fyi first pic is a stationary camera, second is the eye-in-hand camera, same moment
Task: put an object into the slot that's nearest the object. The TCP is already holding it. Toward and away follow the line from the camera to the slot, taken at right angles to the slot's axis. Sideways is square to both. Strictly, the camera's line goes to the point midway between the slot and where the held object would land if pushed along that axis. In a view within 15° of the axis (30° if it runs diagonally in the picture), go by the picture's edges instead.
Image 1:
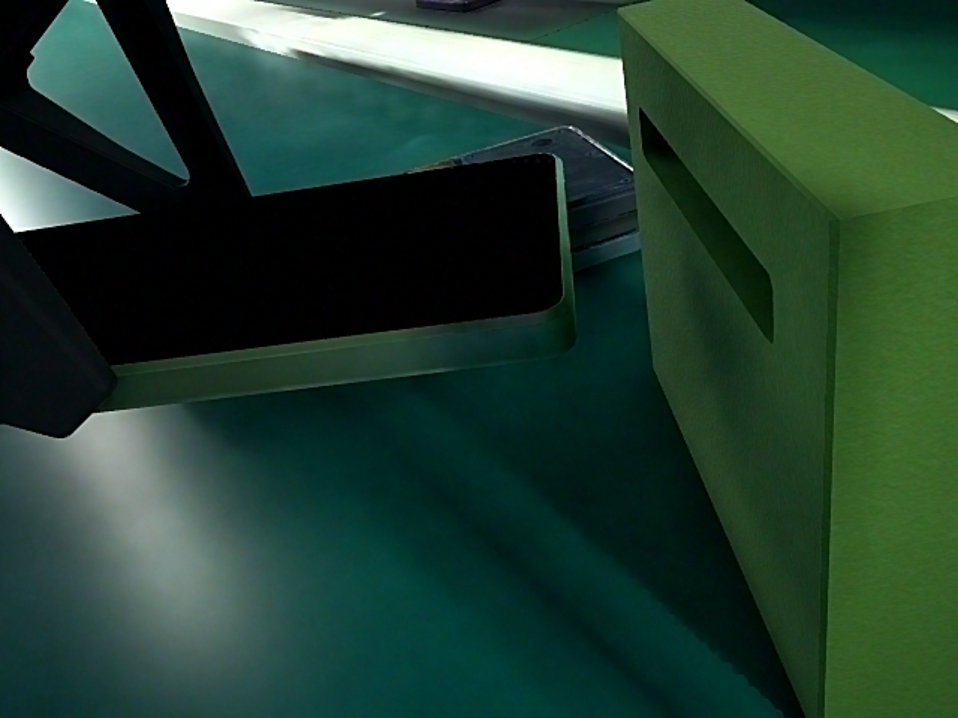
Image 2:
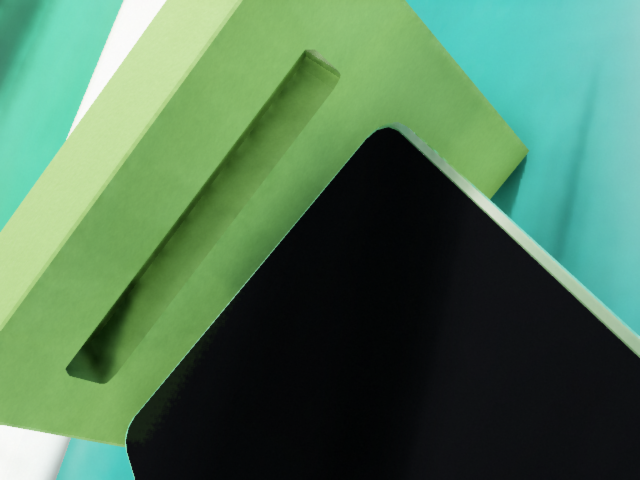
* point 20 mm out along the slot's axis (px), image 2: (244, 278)
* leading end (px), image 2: (254, 288)
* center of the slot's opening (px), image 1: (692, 202)
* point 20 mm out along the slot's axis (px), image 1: (583, 224)
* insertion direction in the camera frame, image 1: [0.98, -0.20, -0.04]
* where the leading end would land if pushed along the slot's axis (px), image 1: (692, 206)

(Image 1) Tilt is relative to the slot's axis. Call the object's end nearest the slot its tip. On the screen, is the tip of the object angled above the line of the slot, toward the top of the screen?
No

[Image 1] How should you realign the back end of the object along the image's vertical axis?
Tilt it down
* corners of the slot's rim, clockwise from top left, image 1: (638, 104), (772, 279), (773, 349), (643, 155)

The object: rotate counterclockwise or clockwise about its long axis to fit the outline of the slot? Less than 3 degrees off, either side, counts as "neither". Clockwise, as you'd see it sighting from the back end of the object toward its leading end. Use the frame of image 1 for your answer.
clockwise

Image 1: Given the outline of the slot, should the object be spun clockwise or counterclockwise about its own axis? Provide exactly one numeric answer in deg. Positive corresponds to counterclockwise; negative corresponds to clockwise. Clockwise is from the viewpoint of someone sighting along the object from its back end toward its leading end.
-4
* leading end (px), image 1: (569, 231)
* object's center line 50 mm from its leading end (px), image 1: (306, 268)
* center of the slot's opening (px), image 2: (202, 225)

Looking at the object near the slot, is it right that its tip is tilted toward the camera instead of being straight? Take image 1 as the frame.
Yes

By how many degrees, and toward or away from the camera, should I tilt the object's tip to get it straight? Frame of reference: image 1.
6 degrees, away from the camera.
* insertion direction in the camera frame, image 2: [-0.52, -0.51, 0.69]
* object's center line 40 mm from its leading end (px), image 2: (357, 464)

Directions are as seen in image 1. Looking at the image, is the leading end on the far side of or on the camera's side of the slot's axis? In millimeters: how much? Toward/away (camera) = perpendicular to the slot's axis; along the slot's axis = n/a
far side, 0.4 mm

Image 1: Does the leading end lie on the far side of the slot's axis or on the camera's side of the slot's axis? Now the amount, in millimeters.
far side, 0.4 mm
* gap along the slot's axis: 22.8 mm
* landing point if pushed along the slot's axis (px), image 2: (204, 227)

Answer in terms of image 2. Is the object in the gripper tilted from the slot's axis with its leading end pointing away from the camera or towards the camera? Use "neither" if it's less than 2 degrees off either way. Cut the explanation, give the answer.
neither
